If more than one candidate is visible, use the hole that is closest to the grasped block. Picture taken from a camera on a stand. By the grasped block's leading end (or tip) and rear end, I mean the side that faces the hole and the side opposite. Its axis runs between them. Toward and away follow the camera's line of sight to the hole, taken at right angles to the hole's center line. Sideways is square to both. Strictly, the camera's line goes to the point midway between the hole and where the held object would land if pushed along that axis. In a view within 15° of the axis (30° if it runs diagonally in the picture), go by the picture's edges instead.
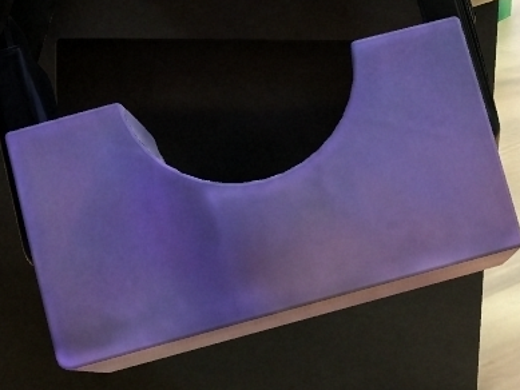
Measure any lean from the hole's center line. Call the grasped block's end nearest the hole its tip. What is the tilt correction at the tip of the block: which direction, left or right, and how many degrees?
Left, 2°

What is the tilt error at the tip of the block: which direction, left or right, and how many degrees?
Right, 2°

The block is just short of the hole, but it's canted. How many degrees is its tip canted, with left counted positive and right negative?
-2°

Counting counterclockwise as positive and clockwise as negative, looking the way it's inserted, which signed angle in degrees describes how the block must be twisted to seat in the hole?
-15°

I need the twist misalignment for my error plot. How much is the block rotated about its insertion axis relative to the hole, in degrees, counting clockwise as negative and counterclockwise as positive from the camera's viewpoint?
15°

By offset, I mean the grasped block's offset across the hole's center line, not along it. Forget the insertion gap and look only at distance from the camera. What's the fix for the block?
Move it toward the camera.

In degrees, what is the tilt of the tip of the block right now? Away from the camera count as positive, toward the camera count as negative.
+26°

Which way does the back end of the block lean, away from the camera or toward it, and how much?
Toward the camera, 26 degrees.
